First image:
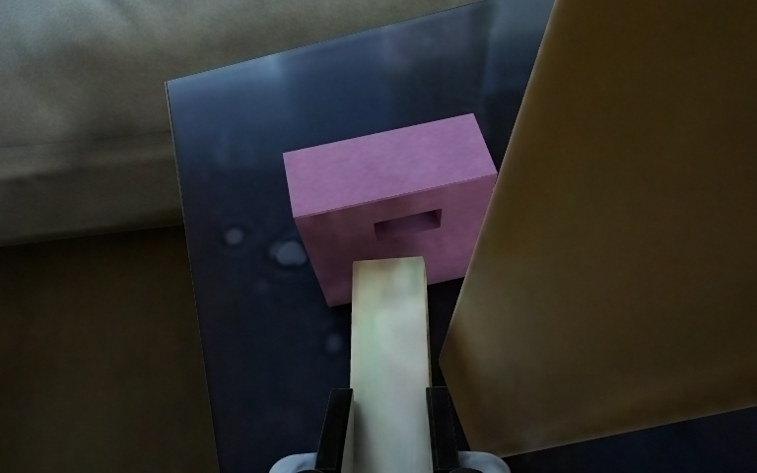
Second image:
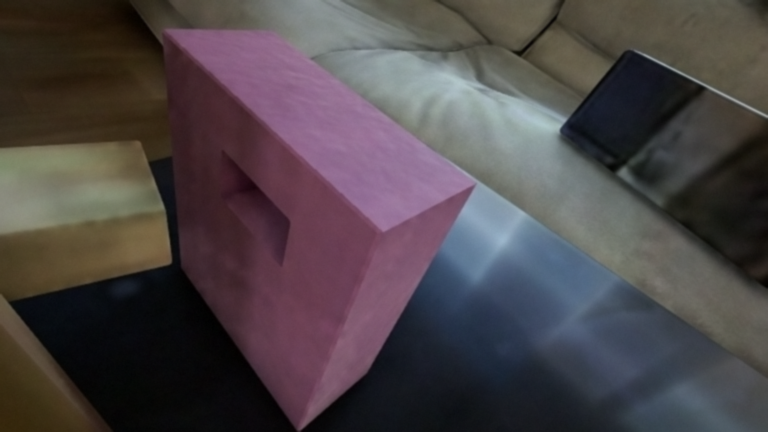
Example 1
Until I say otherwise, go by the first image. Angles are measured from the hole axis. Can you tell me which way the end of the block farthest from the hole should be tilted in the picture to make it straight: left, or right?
Right

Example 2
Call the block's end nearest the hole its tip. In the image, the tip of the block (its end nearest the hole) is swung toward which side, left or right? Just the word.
right

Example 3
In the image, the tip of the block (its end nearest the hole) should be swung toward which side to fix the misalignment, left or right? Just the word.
left

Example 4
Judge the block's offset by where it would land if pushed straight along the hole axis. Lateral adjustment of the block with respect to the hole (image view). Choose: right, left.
Right

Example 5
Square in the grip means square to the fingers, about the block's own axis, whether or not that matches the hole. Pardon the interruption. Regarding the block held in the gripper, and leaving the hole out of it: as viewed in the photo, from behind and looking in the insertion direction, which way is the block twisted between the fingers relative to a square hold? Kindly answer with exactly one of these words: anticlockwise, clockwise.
anticlockwise

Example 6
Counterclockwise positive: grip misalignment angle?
+5.9°

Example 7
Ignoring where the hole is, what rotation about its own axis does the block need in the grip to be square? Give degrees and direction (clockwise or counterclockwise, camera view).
5.9° clockwise

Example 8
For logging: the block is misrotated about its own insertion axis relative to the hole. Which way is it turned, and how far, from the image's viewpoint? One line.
counterclockwise 5.5 degrees
